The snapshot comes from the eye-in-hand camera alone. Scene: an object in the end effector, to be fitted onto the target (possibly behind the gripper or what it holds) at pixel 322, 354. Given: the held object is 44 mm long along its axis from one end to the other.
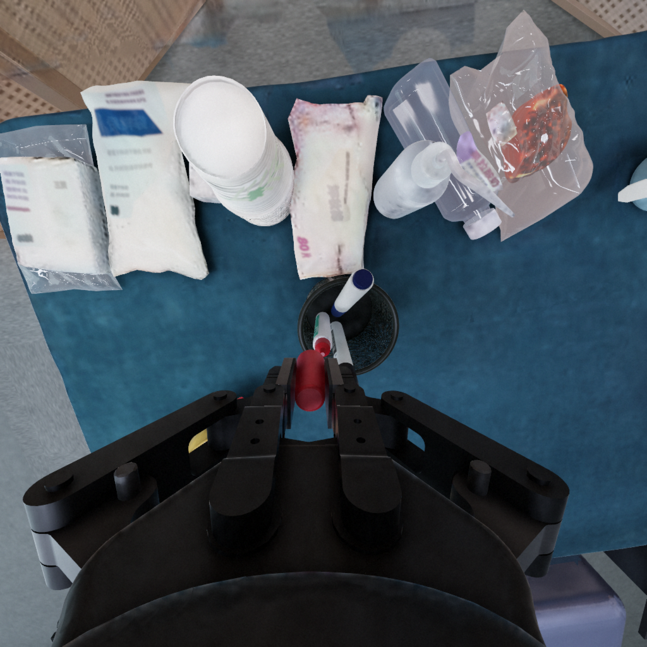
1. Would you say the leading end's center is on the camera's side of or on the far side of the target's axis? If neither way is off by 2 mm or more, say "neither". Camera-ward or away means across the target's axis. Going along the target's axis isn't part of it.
camera's side
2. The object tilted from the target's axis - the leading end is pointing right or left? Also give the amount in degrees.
0°
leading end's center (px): (310,362)
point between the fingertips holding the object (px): (310,378)
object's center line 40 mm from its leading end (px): (310,395)
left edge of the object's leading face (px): (296,363)
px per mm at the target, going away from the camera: 1.3
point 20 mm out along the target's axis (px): (323,364)
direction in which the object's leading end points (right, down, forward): [-0.04, -0.26, 0.97]
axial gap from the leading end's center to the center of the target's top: 33.0 mm
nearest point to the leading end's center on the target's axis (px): (324,372)
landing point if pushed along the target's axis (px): (310,346)
